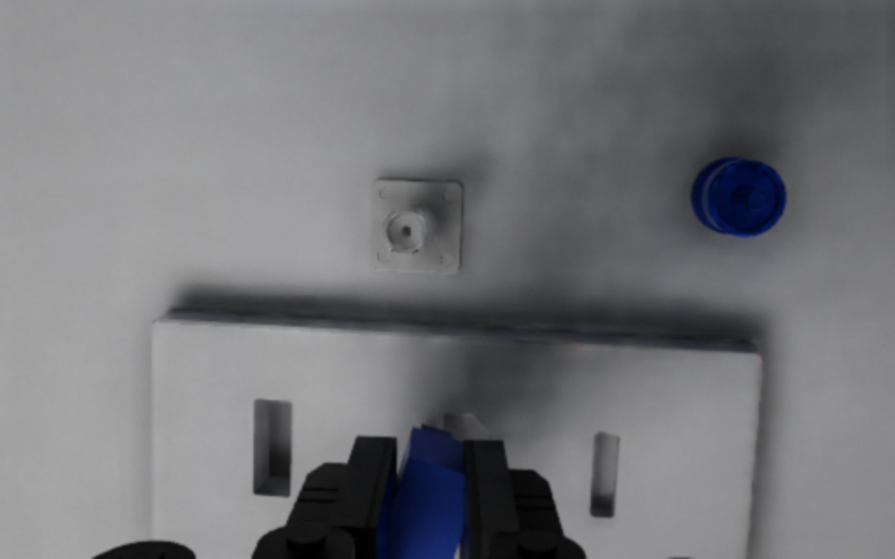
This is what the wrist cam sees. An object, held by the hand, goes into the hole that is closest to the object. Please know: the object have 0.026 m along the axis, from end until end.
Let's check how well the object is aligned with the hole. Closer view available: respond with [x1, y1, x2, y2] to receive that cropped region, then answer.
[360, 340, 550, 530]
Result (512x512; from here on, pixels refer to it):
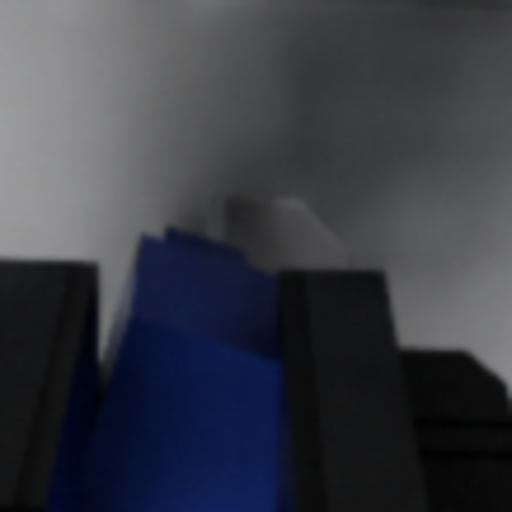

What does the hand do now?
Tilt the object's back end 6° to the left, pivoting on its leading end. Shift the object 5.4 mm to the right and 3.0 mm nearer to the camera. Then guide it straight in.

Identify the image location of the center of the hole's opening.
[274, 325]

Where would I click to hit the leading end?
[185, 349]

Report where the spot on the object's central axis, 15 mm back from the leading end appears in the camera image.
[179, 432]

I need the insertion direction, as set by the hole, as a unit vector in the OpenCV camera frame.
[0.11, -0.13, 0.99]

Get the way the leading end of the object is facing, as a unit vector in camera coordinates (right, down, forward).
[0.01, -0.14, 0.99]

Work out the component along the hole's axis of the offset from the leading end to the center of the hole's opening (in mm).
2.2 mm

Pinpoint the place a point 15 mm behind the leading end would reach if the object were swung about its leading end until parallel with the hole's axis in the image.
[156, 428]

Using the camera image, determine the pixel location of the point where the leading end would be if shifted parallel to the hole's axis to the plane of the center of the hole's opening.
[189, 339]

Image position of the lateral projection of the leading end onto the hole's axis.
[271, 336]

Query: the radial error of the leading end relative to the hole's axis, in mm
6.2 mm
